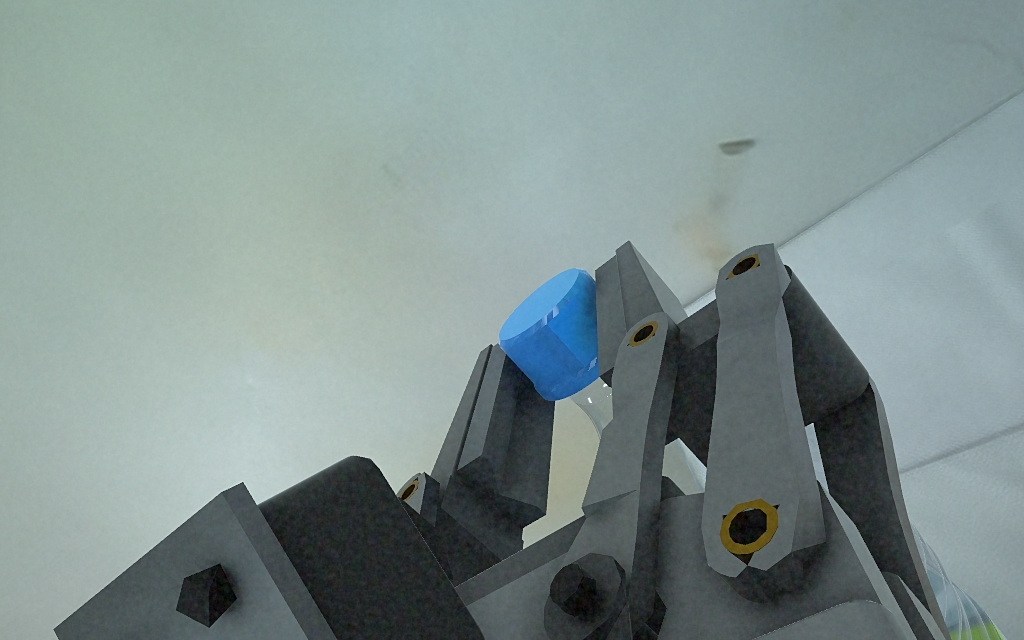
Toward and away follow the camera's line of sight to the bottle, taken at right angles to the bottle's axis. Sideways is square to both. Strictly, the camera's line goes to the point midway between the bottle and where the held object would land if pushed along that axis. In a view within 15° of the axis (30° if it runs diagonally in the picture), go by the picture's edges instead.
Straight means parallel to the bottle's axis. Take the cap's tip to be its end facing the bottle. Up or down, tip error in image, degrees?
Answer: Down 3.3°
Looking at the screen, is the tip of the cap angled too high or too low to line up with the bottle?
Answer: Too low
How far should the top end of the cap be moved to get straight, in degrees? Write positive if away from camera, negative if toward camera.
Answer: -8.3°
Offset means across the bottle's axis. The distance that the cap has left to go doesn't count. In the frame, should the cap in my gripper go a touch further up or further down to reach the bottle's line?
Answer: up
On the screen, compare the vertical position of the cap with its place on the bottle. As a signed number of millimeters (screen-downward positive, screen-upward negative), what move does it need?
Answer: -1.4 mm
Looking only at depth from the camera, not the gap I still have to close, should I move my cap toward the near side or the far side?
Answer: Toward the far side.
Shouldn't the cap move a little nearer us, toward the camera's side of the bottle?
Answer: No
